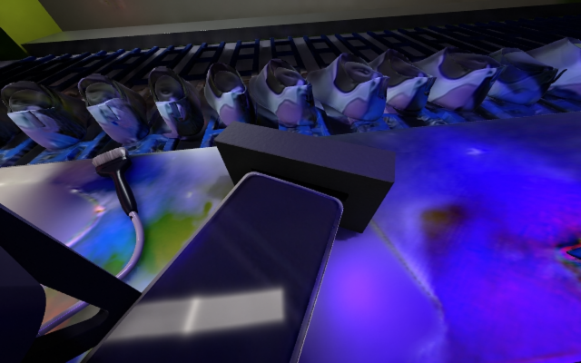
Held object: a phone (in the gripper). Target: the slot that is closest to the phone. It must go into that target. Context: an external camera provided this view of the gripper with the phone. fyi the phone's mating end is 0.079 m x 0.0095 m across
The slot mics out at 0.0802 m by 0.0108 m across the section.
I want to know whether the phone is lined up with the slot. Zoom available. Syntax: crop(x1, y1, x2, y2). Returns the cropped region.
crop(150, 23, 490, 363)
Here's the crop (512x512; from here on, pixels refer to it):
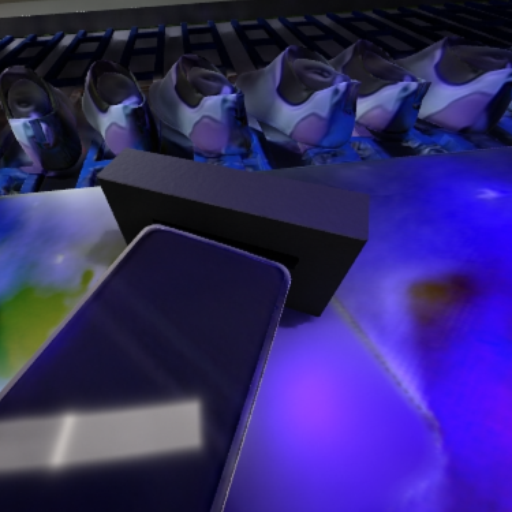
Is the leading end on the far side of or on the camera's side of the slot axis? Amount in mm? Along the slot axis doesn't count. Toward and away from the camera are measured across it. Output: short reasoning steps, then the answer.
Leading end at [216, 247], slot at [220, 243]
Gap along the axis ≈ 4.4 mm
Pushed straight in, it lands at [219, 240]
Its miss has a component of 1.7 px towards the camera
Scale that way ≈ 1.13 px/mm
Offset = 1.7 / 1.13 = 1.5 mm
Final answer: 1.5 mm to the camera's side
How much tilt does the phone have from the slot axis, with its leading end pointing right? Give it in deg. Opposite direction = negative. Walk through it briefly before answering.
Leading end at [216, 247]
50 mm back along its center line: [166, 333]
If it were straight, that would be at [173, 338]
The difference has a component of 8.5 px left
At about 2.49 px/mm, that's 8.5 / 2.49 = 3.4 mm
Its rear end leans asin(3.4 / 50) = 4° that way, so its leading end points right
Final answer: 4
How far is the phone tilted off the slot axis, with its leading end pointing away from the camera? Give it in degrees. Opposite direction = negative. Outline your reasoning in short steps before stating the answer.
If it were straight, the phone would be seen about 55° from end-on
It's seen about 53° from end-on
Its rear end leans 55 - 53 = 2° towards the camera, so its leading end points away from the camera
Final answer: 2
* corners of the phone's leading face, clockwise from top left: [157, 221], [286, 263], [282, 275], [159, 233]
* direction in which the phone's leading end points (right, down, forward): [0.41, -0.67, 0.62]
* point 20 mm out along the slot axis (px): [206, 273]
